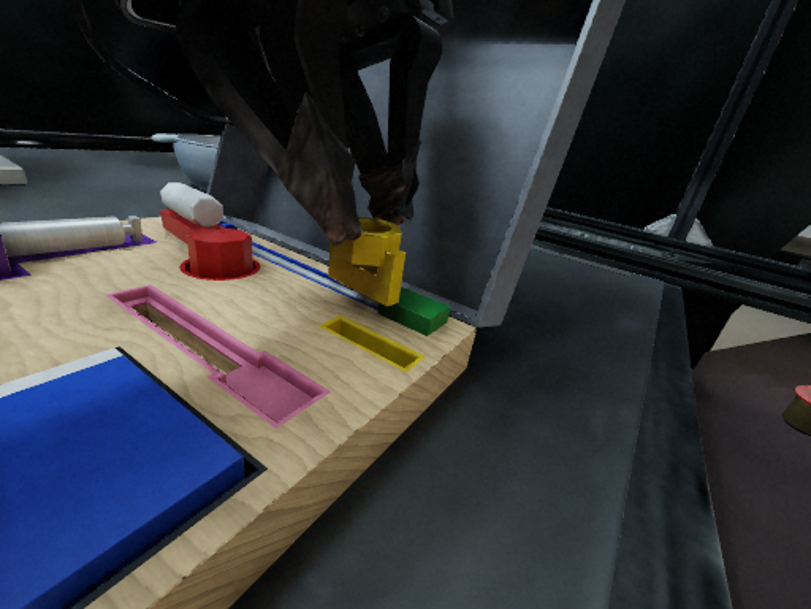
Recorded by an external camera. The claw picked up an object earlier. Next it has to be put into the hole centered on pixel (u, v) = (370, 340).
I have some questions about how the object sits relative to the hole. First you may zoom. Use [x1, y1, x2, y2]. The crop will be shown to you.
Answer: [240, 210, 470, 440]
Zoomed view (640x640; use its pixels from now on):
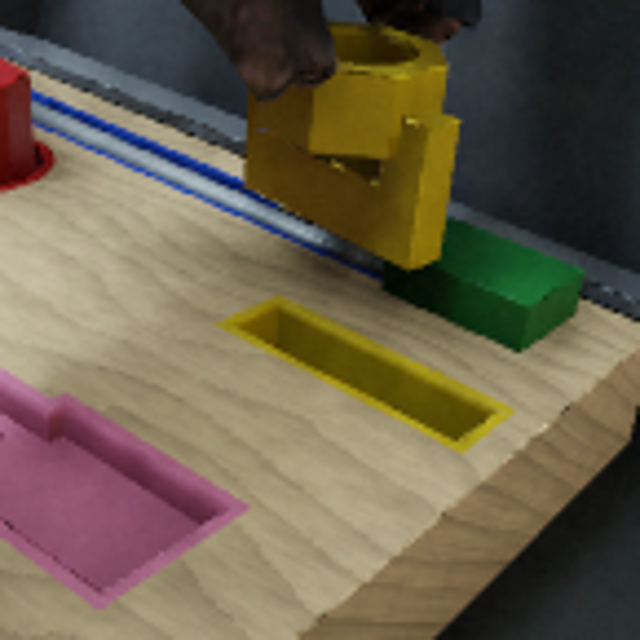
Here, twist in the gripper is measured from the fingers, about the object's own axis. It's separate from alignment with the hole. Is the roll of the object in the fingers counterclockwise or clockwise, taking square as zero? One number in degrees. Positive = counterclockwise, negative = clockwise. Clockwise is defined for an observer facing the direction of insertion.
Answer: -6
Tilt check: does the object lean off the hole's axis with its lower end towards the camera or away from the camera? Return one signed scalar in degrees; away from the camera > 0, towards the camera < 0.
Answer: 1
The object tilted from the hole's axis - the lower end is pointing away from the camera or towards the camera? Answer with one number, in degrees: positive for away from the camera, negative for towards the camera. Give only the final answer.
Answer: 1
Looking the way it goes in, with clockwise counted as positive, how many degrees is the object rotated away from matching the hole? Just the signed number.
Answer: +5
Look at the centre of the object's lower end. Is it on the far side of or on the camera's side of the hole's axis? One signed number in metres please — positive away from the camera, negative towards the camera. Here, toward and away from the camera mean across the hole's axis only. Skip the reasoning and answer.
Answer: 0.025
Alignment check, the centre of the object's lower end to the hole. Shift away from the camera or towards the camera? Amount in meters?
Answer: 0.025 m towards
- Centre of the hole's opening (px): [361, 366]
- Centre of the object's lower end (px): [337, 221]
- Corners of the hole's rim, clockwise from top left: [233, 324], [279, 303], [497, 410], [457, 440]
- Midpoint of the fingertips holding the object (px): [358, 79]
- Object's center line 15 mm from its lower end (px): [346, 130]
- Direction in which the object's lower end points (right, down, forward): [-0.14, 0.88, 0.44]
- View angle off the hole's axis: 58°
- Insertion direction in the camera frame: [-0.15, 0.89, 0.43]
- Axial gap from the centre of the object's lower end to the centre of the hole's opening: 0.010 m
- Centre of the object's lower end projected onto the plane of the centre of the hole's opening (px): [331, 278]
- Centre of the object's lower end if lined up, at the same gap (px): [369, 303]
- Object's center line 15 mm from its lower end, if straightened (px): [347, 130]
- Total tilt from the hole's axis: 1°
